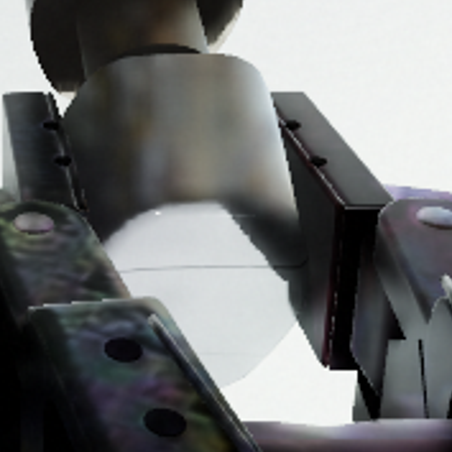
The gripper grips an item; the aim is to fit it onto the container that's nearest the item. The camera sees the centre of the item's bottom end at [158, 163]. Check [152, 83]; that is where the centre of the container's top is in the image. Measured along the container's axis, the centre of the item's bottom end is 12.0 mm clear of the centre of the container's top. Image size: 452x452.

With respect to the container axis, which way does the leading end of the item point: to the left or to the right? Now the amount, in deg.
right, 1 degree
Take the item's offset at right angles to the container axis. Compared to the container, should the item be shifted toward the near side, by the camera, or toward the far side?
Toward the near side, 2.0 mm.
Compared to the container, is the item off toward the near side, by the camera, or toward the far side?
Toward the far side, 2.0 mm.
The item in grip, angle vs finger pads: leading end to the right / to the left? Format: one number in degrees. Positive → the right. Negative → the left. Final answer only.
0
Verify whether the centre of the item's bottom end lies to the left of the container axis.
yes
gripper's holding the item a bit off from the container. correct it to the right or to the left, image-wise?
to the right
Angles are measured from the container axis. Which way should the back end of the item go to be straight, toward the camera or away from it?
Away from the camera, by 5°.
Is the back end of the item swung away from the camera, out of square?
No
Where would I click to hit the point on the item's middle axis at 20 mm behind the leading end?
[183, 291]
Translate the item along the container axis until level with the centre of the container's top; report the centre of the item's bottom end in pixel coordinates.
[143, 92]
